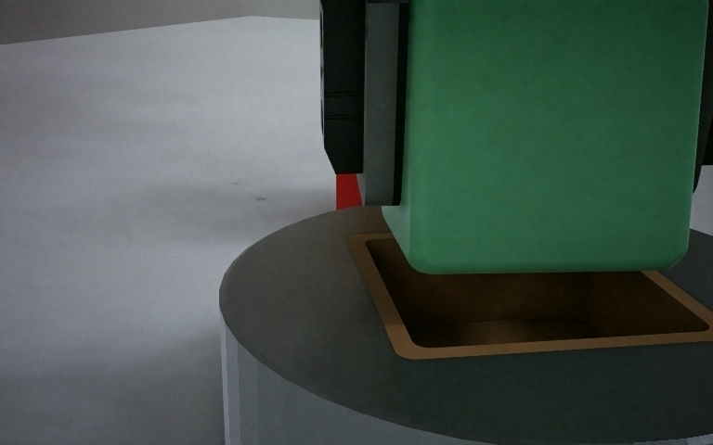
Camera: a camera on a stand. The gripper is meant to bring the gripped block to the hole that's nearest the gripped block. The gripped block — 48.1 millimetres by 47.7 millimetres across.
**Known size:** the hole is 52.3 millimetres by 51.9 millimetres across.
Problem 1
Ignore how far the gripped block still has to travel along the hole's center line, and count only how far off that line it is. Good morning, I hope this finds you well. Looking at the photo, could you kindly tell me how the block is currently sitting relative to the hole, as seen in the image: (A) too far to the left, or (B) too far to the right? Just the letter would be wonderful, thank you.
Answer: A
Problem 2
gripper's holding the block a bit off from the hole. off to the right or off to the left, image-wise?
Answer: to the left
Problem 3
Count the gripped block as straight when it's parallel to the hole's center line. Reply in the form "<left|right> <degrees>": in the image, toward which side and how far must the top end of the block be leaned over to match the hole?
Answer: right 2
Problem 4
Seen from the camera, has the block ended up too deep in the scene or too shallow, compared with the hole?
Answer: Too deep
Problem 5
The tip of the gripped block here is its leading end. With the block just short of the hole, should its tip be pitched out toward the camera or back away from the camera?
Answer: Back away from the camera
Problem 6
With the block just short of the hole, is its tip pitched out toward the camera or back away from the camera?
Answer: Out toward the camera
